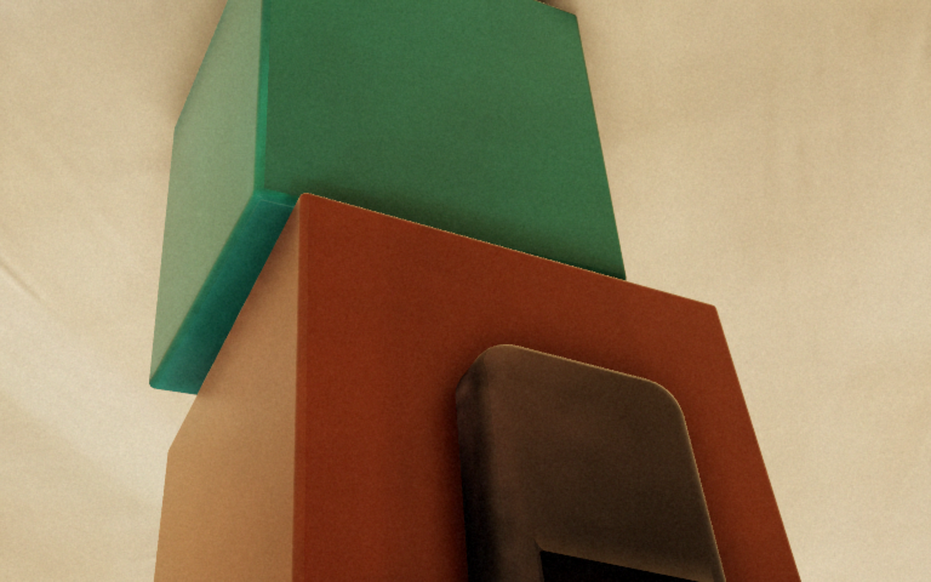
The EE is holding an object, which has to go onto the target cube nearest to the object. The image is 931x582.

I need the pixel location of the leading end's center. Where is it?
[428, 379]
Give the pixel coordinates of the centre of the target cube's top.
[376, 338]
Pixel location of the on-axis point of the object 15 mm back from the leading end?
[437, 489]
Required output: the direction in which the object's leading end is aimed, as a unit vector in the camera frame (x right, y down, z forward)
[-0.09, -0.77, 0.64]
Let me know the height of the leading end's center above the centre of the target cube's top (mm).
5.1 mm
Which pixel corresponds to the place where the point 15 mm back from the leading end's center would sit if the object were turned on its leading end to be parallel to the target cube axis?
[434, 497]
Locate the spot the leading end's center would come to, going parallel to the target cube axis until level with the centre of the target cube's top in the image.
[426, 343]
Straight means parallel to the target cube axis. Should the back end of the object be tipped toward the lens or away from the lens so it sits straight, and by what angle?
Away from the lens, 7.4°
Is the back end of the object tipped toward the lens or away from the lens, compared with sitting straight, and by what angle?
Toward the lens, 7.4°
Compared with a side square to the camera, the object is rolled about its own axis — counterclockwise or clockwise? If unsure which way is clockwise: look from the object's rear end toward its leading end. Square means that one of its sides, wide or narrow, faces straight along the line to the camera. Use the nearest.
Clockwise
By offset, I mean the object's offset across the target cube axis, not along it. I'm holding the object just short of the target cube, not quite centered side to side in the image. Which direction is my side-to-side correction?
Leftward.
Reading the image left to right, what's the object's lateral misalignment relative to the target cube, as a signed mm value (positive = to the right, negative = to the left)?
+6.1 mm
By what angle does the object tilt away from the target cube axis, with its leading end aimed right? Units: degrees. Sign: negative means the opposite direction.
-1.0
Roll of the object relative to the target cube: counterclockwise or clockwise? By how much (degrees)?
Counterclockwise, 0.4°
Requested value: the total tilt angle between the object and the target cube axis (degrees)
7.5°
